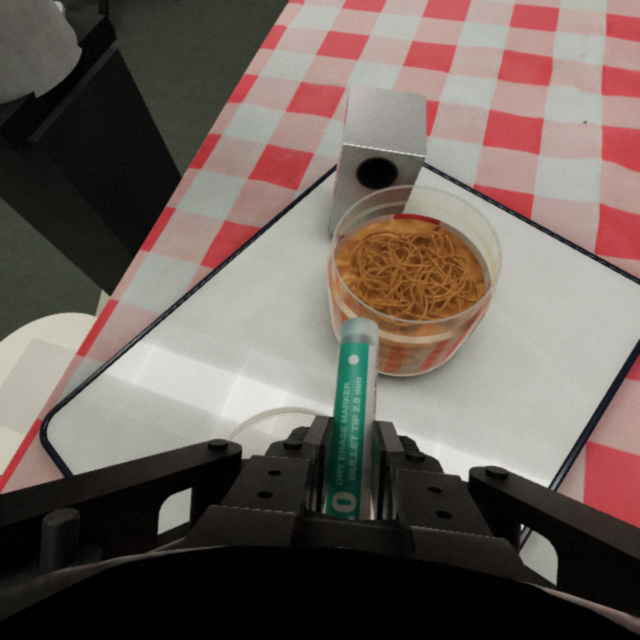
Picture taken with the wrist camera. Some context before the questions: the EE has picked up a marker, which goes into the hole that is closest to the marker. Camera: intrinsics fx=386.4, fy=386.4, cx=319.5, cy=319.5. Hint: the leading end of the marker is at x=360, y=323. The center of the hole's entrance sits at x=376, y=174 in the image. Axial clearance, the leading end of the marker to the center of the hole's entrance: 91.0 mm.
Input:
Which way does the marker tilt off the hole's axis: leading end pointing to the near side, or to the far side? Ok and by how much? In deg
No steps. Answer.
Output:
Near side, 1°
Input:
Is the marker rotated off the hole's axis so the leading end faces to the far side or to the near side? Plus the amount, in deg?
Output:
Near side, 1°
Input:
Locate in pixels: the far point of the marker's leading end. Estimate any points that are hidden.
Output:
x=360, y=330
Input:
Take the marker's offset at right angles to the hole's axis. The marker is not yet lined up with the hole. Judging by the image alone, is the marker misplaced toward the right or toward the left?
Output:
Toward the left
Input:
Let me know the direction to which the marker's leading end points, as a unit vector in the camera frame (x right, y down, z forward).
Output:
[0.11, -0.90, 0.41]
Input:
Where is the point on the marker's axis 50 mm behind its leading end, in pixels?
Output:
x=352, y=446
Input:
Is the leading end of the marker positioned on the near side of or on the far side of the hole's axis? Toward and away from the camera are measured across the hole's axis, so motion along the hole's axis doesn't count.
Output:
Near side
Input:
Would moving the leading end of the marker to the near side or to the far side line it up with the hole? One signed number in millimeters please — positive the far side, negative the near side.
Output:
4.1
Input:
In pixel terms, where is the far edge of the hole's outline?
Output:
x=375, y=188
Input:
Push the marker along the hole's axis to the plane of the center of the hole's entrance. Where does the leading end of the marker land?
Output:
x=372, y=168
